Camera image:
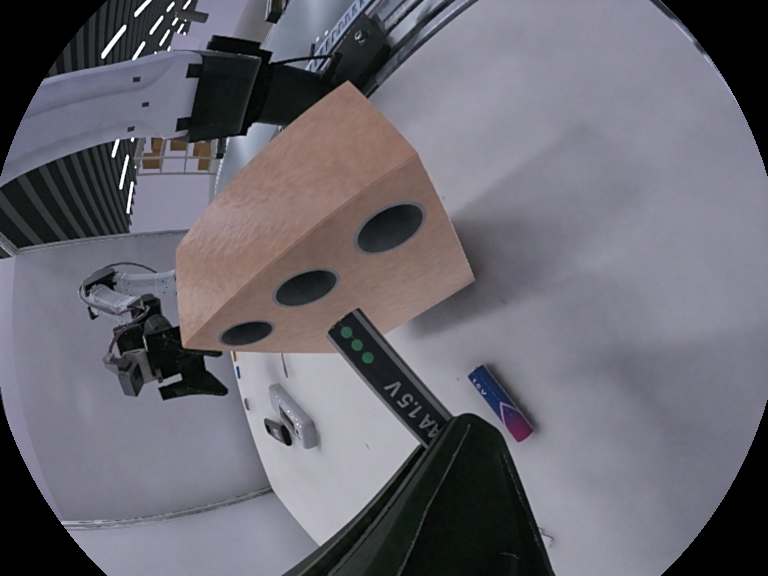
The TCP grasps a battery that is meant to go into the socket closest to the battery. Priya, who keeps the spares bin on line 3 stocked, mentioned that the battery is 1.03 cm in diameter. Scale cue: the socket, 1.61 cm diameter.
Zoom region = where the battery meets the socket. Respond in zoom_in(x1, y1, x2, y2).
zoom_in(230, 210, 560, 540)
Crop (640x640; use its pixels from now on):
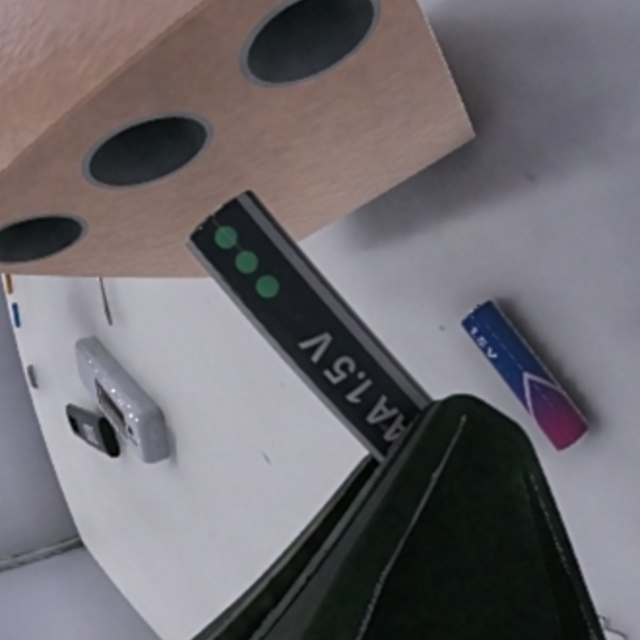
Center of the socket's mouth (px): (148, 153)
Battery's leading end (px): (216, 214)
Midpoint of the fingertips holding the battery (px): (506, 488)
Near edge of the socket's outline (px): (135, 124)
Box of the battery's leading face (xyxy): [182, 186, 249, 241]
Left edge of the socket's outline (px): (91, 176)
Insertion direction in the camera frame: [-0.41, -0.83, 0.37]
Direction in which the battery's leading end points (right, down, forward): [-0.65, -0.75, 0.12]
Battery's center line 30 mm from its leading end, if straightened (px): (322, 450)
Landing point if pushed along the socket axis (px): (184, 135)

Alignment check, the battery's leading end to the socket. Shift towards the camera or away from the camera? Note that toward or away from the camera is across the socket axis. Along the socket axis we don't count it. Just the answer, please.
Away

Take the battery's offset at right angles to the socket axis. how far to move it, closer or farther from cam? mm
farther, 1.4 mm

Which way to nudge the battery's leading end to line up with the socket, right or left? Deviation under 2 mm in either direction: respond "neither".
Left

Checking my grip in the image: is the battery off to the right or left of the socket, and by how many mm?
Right, 5.1 mm

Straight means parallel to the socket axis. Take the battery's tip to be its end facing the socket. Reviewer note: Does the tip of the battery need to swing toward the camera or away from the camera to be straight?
The tip needs to swing 11° away from the camera.

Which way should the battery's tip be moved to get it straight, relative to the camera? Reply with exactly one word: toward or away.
away
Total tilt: 20 deg
